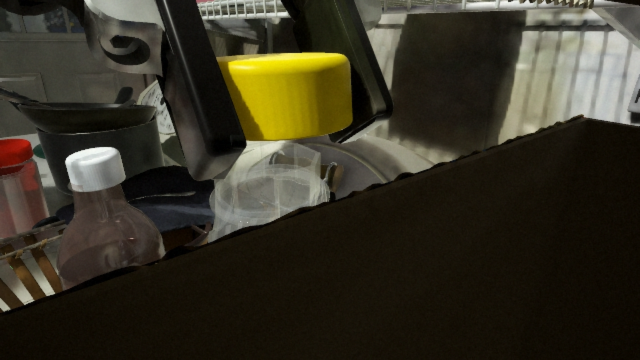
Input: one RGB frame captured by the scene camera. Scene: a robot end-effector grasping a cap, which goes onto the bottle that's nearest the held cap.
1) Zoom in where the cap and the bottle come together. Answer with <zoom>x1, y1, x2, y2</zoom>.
<zoom>170, 0, 450, 280</zoom>
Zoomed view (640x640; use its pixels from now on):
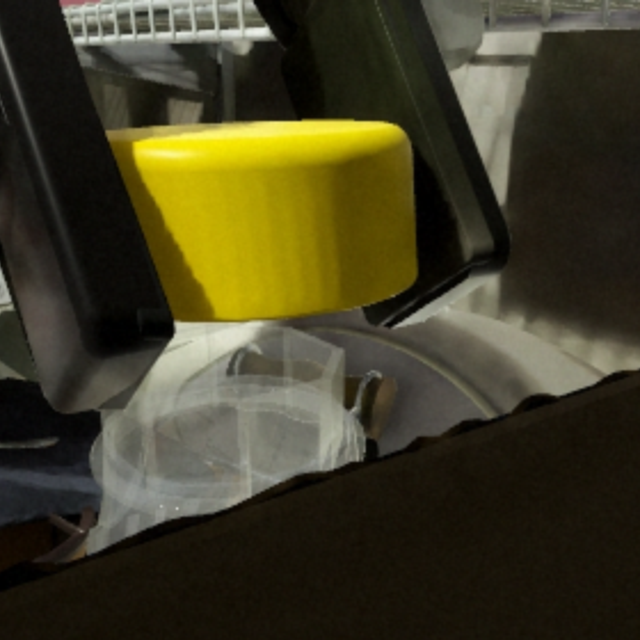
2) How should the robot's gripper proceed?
Tilt the cap's rear end 2° to the right and 2° toward the viewer, pivoting on its lower end. Shift the cap 3 mm to the left and 9 mm away from the viewer. Then slide it straight on.
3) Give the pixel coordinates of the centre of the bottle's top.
(224, 358)
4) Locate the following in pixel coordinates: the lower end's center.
(250, 282)
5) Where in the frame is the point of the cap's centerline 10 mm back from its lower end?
(242, 187)
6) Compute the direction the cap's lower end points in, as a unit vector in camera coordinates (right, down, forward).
[0.04, 0.93, 0.35]
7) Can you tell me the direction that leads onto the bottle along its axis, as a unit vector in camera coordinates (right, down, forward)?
[0.00, 0.92, 0.39]
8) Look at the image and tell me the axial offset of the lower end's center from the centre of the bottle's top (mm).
12
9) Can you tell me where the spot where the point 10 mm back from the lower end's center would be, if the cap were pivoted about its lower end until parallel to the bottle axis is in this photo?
(246, 188)
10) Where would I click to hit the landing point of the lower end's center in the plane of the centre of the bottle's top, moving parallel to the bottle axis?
(254, 384)
